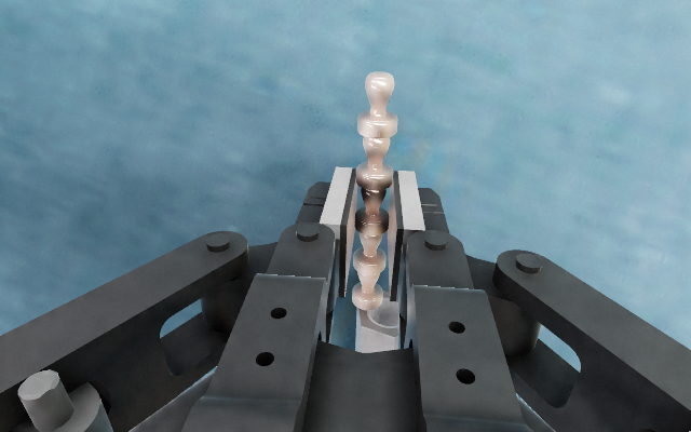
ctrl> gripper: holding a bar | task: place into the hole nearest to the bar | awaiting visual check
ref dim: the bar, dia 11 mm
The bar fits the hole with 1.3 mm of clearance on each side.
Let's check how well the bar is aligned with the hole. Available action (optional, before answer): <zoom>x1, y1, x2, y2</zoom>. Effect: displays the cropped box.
<zoom>270, 180, 450, 360</zoom>
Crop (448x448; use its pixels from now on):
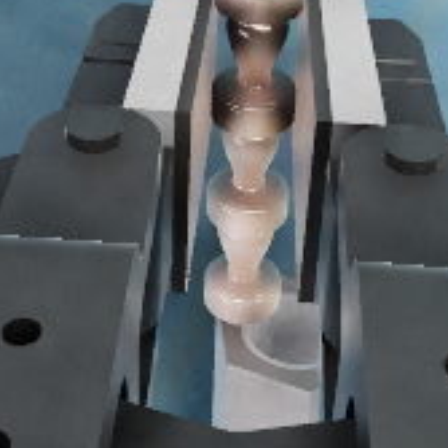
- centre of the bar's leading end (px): (241, 299)
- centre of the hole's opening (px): (295, 329)
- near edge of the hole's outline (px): (293, 364)
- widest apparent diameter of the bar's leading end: 76 px
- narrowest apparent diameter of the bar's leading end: 54 px
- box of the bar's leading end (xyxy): [203, 273, 279, 327]
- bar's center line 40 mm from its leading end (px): (255, 62)
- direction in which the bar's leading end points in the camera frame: [-0.02, 0.84, 0.54]
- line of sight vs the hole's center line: 48 degrees
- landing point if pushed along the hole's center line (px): (241, 305)

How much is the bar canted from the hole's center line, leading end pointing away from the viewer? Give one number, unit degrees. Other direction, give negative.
3

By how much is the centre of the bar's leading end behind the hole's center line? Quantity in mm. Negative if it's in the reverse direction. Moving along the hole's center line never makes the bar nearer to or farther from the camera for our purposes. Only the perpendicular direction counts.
4.0

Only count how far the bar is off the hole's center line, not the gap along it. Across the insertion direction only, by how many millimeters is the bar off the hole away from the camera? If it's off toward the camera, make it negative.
+4.0 mm
